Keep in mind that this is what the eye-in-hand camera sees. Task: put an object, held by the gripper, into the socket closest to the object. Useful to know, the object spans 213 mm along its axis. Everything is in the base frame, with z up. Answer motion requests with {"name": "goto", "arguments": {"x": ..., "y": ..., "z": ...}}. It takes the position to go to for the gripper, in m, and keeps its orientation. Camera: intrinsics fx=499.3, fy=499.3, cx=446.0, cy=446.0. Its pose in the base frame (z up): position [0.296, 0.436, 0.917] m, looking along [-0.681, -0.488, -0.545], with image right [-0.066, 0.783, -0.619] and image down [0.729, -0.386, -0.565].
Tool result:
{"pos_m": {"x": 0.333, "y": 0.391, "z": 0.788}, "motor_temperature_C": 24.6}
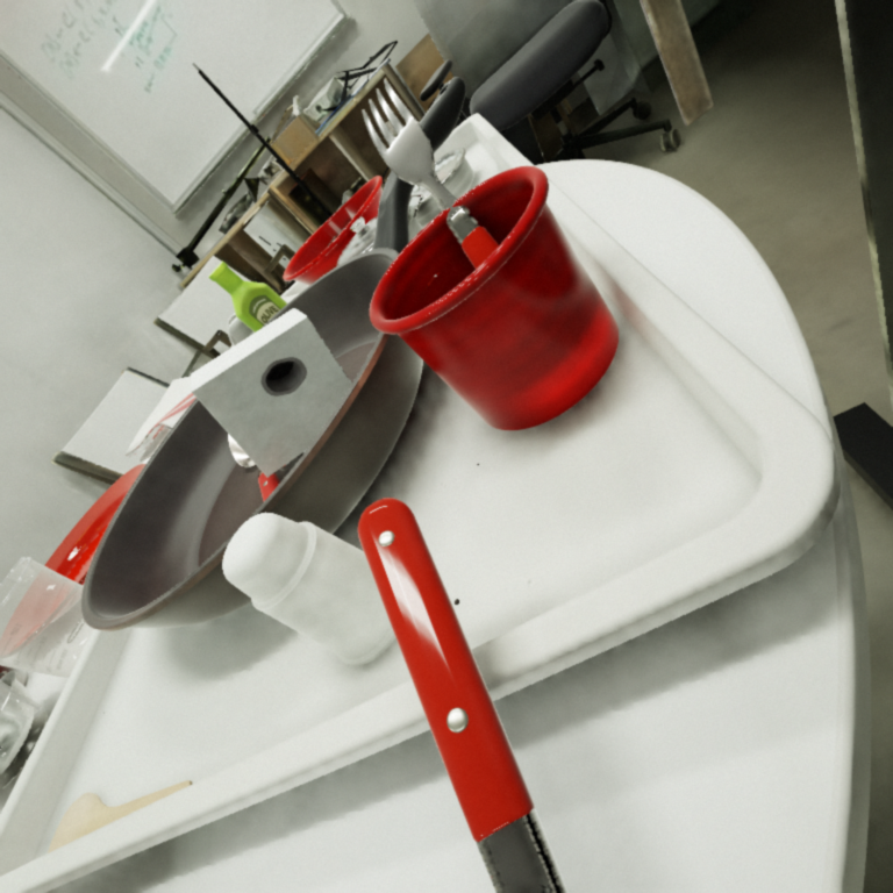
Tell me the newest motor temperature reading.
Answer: 24.6 C

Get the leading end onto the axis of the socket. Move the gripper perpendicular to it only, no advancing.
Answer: {"name": "goto", "arguments": {"x": 0.334, "y": 0.390, "z": 0.786}}

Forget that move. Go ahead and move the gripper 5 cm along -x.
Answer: {"name": "goto", "arguments": {"x": 0.283, "y": 0.391, "z": 0.788}}
